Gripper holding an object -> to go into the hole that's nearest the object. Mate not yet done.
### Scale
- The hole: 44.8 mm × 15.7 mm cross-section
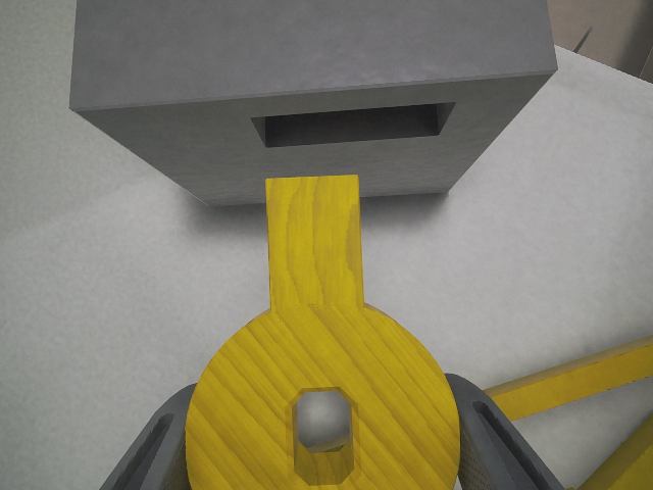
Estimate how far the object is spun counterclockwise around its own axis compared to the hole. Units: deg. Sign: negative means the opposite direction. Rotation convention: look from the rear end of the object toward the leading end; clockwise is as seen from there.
-3
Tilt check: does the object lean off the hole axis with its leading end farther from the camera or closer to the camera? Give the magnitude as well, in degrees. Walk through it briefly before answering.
If it were straight, the object would be seen about 71° from end-on
It's seen about 78° from end-on
Its rear end leans 78 - 71 = 7° farther from the camera, so its leading end points closer to the camera
So: Closer, 7°
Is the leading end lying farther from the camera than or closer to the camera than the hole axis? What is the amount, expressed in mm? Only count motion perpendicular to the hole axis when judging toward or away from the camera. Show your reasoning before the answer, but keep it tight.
Leading end at (313, 183), hole at (351, 127)
Gap along the axis ≈ 15.9 mm
Pushed straight in, it lands at (309, 114)
Its miss has a component of 15.5 px closer to the camera
Scale that way ≈ 2.19 px/mm
Offset = 15.5 / 2.19 = 7.1 mm
So: Closer, 7.1 mm
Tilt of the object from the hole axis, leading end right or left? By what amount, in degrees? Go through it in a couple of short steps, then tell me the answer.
Leading end at (313, 183)
50 mm back along its center line: (323, 424)
If it were straight, that would be at (324, 436)
The difference has a component of 2.7 px left
At about 5.04 px/mm, that's 2.7 / 5.04 = 0.5 mm
Its rear end leans asin(0.5 / 50) = 1° that way, so its leading end points right
So: Right, 1°
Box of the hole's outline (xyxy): [249, 101, 456, 147]
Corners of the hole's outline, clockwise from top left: (249, 117), (456, 101), (438, 135), (265, 147)
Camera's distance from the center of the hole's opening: 9.0 cm
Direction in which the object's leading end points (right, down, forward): [-0.04, -1.00, 0.04]
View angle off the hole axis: 63°
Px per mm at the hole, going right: 4.2
